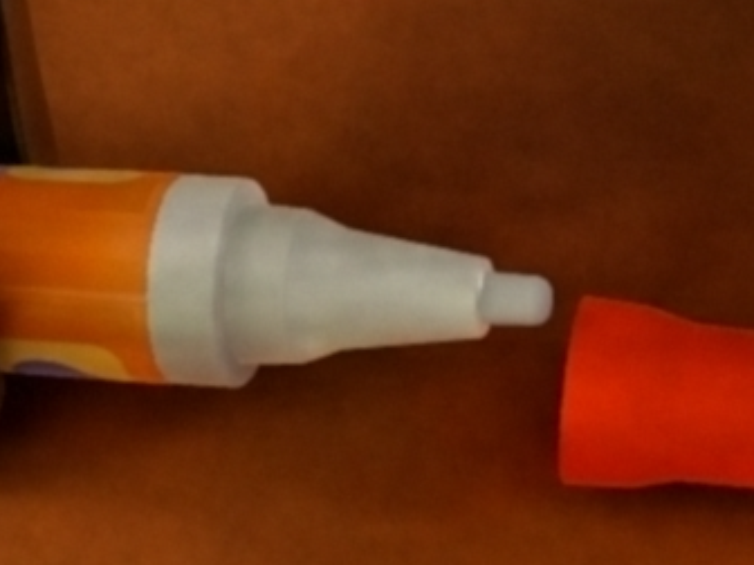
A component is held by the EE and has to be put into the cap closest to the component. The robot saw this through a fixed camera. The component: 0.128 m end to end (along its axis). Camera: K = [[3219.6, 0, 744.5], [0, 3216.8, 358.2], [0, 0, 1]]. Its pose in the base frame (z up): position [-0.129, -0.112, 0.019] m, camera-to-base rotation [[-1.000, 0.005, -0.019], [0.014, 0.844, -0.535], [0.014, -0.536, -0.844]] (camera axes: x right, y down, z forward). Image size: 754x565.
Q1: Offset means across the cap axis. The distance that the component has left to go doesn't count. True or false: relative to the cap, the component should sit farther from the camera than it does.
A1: True
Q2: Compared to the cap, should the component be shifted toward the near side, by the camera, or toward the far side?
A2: Toward the far side, 7.1 mm.
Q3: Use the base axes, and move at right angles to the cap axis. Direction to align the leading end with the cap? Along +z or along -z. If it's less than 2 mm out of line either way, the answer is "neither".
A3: -z
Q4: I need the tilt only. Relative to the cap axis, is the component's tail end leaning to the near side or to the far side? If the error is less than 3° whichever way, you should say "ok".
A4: far side
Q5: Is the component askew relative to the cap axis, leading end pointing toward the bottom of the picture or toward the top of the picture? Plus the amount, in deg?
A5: up, 2.5°
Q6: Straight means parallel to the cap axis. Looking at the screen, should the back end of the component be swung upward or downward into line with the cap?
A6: upward
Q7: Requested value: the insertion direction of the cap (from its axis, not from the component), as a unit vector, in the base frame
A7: [-0.99, 0.13, 0.00]
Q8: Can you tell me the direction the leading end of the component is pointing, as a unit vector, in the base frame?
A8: [-0.99, 0.14, 0.09]
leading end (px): (550, 301)
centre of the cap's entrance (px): (574, 389)
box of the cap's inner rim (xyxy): [561, 309, 586, 470]
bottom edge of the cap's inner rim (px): (565, 471)
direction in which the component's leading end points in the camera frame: [0.99, 0.06, -0.13]
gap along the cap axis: 1.7 mm
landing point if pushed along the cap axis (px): (573, 304)
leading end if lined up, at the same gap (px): (551, 387)
